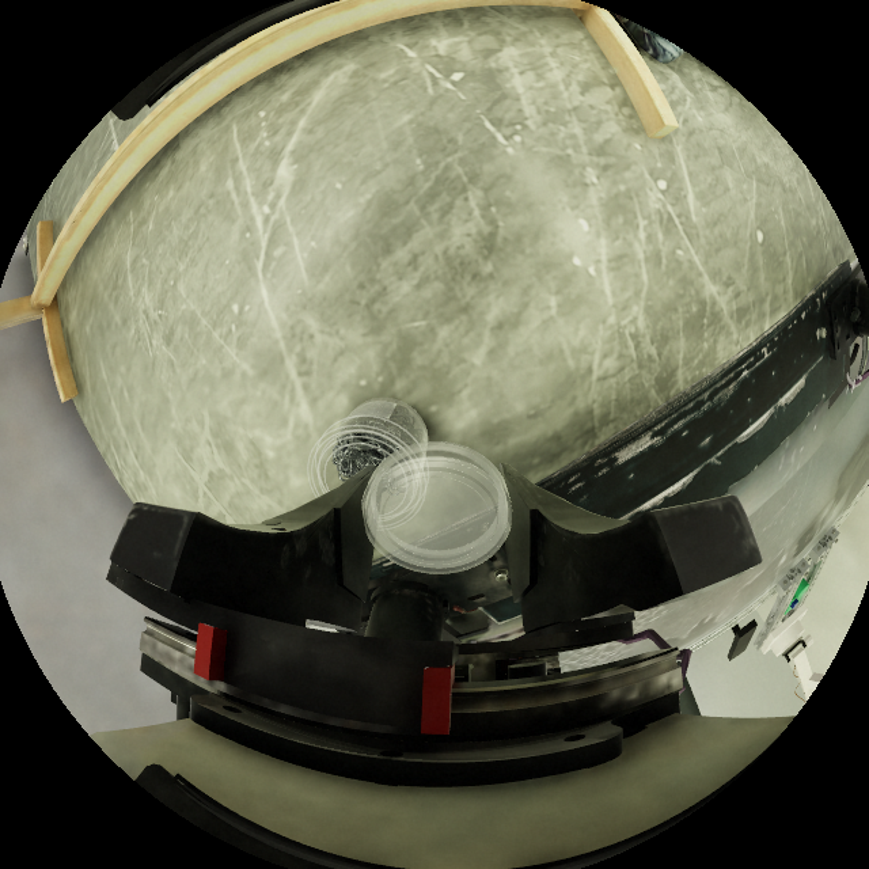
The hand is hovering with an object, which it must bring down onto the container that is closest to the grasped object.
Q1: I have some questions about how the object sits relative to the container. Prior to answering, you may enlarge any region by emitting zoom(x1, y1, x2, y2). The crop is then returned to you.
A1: zoom(160, 350, 540, 730)
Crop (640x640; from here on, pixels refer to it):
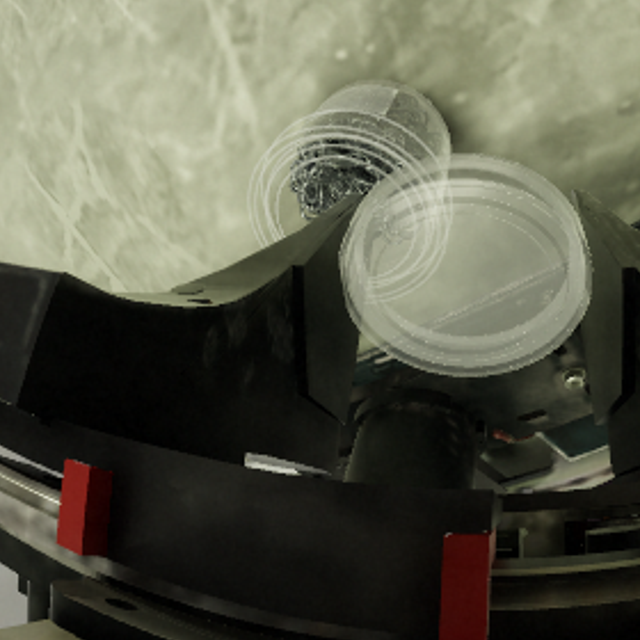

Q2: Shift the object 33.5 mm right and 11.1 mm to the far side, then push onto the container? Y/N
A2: No. That move goes the wrong way. Shift the object 33.5 mm left and 11.1 mm to the far side. Then slide it straight on.
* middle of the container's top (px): (343, 224)
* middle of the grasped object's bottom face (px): (466, 261)
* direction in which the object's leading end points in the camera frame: [0.05, -0.39, 0.92]
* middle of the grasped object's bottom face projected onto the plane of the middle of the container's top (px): (469, 225)
